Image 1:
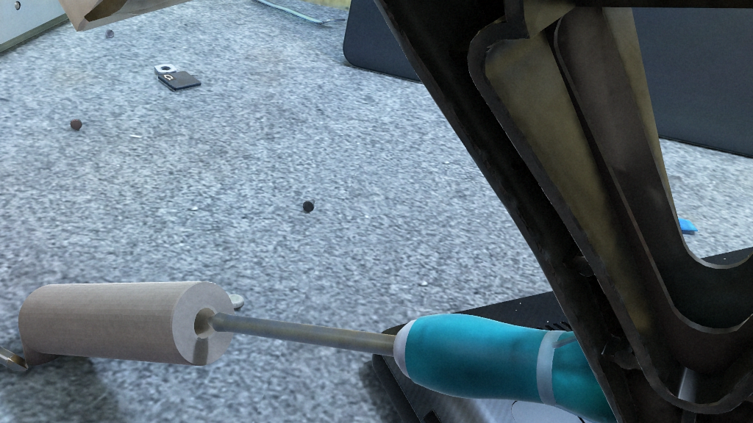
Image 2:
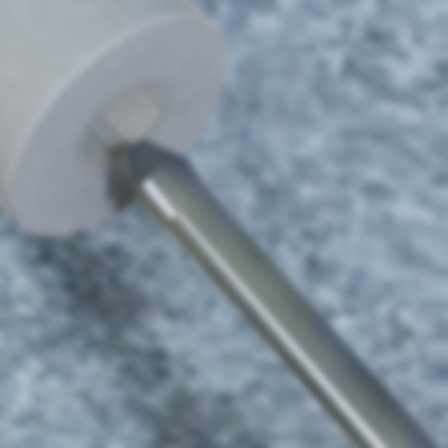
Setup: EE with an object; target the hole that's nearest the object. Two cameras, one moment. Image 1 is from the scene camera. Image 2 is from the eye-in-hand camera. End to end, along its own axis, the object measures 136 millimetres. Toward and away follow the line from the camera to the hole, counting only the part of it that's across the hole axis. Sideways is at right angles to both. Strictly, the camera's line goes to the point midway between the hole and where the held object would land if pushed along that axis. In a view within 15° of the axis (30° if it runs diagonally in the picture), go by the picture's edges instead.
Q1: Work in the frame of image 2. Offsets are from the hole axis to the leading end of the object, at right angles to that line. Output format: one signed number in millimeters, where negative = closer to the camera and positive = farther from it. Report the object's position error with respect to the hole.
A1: -0.6
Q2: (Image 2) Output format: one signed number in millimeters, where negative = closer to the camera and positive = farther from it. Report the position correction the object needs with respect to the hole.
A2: 0.6
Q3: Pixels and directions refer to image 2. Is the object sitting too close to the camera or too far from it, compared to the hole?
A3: Too close
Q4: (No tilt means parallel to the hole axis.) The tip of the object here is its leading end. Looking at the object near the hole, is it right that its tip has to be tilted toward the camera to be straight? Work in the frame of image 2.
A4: No
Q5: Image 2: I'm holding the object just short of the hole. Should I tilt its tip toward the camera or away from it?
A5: Away from the camera.
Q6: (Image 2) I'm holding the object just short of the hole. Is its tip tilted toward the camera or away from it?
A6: Toward the camera.
